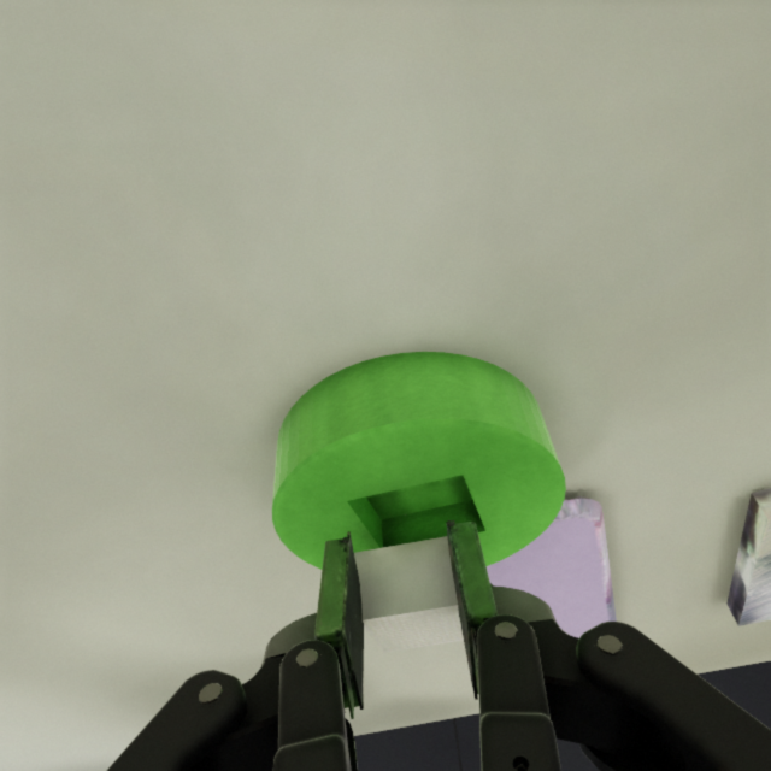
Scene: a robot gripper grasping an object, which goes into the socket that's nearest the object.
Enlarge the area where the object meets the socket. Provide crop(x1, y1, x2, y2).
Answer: crop(230, 430, 500, 700)
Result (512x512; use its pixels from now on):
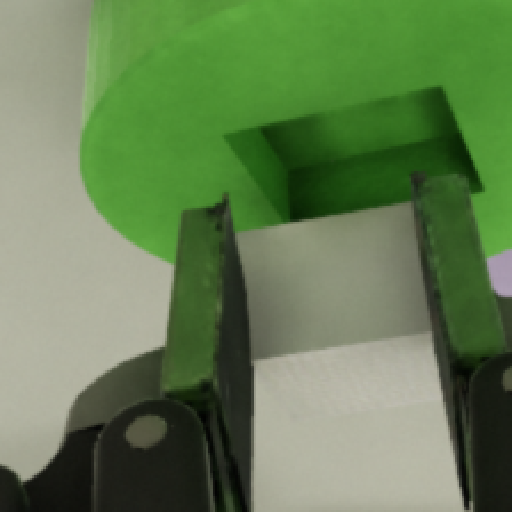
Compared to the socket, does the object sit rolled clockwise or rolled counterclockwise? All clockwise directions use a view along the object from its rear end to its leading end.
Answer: Clockwise
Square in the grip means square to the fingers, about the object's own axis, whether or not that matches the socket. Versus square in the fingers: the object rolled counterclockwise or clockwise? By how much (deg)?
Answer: Counterclockwise, 7°
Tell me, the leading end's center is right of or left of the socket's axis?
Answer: Left
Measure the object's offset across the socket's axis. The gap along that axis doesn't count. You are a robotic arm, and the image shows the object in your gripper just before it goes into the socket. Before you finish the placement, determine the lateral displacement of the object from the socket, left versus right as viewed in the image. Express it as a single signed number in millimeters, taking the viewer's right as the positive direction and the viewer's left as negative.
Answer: -4 mm
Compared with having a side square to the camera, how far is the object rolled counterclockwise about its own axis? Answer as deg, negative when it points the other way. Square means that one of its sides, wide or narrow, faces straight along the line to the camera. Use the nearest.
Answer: +8
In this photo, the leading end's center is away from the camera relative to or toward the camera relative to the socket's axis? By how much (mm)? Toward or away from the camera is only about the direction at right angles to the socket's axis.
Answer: Away, 14 mm
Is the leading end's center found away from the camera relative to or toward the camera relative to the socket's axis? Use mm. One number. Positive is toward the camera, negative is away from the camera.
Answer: -14
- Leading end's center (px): (344, 254)
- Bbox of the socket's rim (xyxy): [223, 83, 483, 233]
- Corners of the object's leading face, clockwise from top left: (235, 232), (422, 199), (444, 274), (276, 302)
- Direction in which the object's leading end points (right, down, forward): [-0.07, -0.72, 0.68]
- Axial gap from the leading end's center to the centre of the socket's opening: 8 mm
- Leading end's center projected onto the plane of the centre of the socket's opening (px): (339, 210)
